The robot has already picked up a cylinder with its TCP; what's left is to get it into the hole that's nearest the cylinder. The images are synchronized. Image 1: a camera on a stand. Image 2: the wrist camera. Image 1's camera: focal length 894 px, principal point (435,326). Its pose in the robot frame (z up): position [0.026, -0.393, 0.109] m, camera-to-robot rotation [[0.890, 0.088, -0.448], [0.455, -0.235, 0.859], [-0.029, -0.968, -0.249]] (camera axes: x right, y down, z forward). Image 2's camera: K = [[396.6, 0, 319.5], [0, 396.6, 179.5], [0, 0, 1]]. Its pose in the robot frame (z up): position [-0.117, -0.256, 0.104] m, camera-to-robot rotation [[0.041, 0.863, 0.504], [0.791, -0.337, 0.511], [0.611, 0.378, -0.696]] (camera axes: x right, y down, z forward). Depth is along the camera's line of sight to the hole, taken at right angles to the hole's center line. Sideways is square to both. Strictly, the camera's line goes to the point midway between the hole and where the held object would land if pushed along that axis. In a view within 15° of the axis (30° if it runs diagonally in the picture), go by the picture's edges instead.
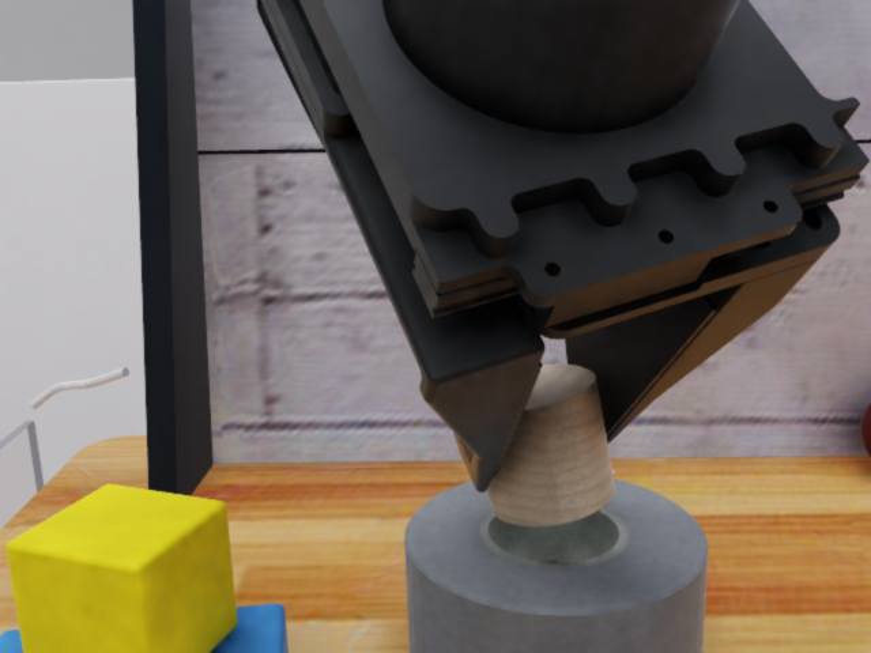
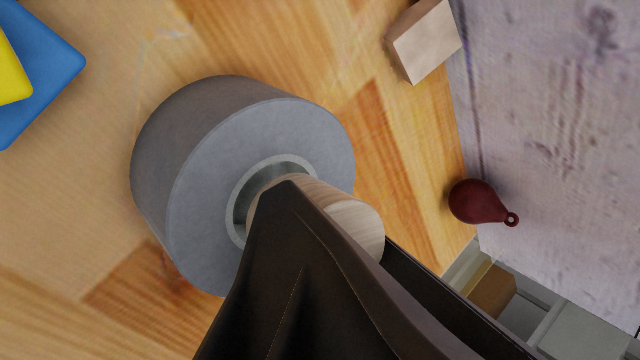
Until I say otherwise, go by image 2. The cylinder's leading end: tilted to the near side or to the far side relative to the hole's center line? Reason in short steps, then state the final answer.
If it were straight, the cylinder would be seen about 46° from end-on
It's seen about 35° from end-on
Its tail end leans 46 - 35 = 11° to the near side, so its leading end points to the far side
Answer: Far side

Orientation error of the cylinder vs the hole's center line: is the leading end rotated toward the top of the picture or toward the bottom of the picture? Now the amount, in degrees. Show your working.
Leading end at (290,217)
10 mm back along its center line: (305,229)
If it were straight, that would be at (308,232)
The difference has a component of 1.0 px toward the top of the picture
At about 3.31 px/mm, that's 1.0 / 3.31 = 0.3 mm
Its tail end leans asin(0.3 / 10) = 2° that way, so its leading end points toward the bottom of the picture
Answer: Down, 2°
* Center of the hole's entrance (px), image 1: (553,530)
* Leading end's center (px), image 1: (552,496)
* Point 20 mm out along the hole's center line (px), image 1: (553,454)
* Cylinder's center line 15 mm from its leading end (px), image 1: (541,440)
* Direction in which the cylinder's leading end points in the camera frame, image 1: [0.21, 0.95, 0.24]
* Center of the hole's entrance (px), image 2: (275,205)
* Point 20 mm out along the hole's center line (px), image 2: (310,233)
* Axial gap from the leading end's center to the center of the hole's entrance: 9.2 mm
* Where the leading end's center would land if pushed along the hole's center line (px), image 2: (274,205)
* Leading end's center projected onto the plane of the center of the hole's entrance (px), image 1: (552,530)
